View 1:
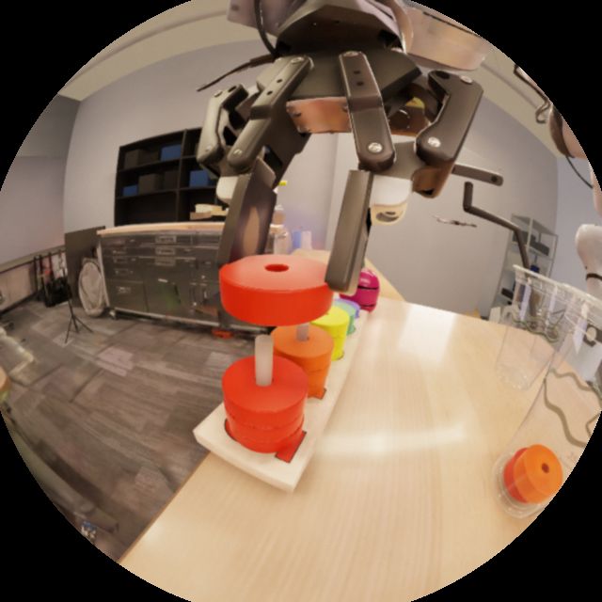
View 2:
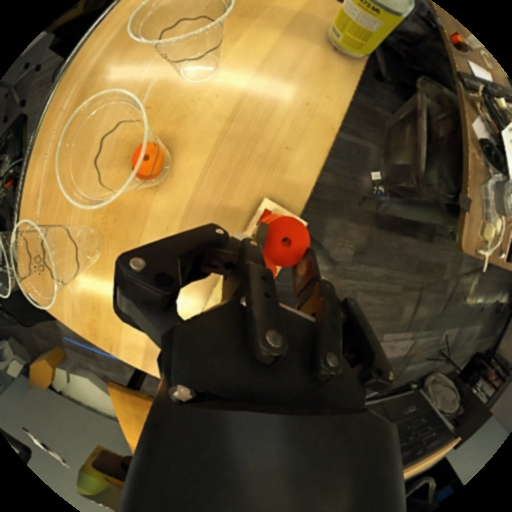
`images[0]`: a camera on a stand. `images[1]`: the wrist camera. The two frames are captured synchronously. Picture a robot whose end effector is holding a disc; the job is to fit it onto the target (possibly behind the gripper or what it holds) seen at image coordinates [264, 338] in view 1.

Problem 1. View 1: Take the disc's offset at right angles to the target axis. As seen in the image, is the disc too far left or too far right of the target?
Too far right
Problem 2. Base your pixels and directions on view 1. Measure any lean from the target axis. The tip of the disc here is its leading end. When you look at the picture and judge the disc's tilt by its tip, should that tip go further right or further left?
The tip should go further left.
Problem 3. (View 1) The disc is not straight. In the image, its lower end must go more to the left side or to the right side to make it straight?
left
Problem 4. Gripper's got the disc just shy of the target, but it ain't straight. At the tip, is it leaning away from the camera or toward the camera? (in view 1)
Away
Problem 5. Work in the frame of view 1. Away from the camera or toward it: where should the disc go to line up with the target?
Away from it
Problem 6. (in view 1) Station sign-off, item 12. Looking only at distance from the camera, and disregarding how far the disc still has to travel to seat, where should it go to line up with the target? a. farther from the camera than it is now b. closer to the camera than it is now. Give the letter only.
a
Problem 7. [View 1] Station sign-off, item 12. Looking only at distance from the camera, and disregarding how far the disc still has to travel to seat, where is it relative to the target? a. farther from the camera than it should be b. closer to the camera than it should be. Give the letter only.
b
